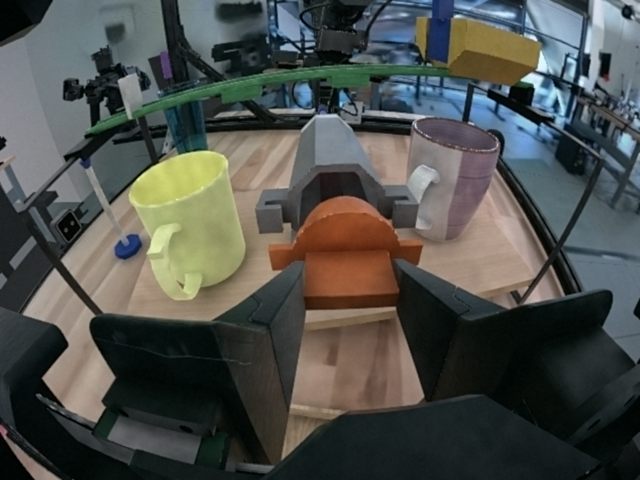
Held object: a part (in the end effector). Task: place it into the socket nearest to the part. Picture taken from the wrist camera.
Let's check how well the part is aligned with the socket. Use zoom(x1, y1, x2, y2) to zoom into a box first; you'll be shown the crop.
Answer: zoom(260, 130, 450, 320)
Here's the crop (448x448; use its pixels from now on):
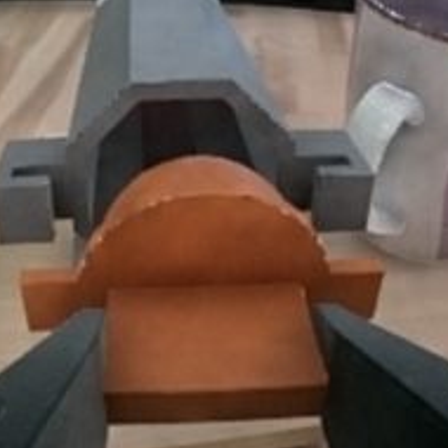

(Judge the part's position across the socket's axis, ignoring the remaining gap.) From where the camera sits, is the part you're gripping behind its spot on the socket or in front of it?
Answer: Behind

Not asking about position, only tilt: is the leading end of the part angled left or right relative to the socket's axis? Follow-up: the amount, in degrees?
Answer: 1° right

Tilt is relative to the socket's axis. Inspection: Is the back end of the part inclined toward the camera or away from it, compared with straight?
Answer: The back end is inclined 3° away from the camera.

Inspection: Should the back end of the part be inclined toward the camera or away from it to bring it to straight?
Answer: The back end should be inclined 3° toward the camera.

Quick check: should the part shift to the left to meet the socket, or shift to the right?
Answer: It should shift to the left.

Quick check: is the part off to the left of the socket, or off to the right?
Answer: It's off to the right.
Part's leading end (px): [196, 233]
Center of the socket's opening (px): [182, 187]
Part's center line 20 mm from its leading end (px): [204, 296]
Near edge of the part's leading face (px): [185, 154]
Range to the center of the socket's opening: 14.0 cm
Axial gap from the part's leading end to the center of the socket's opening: 9 mm
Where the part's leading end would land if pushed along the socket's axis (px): [192, 209]
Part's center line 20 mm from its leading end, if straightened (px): [205, 292]
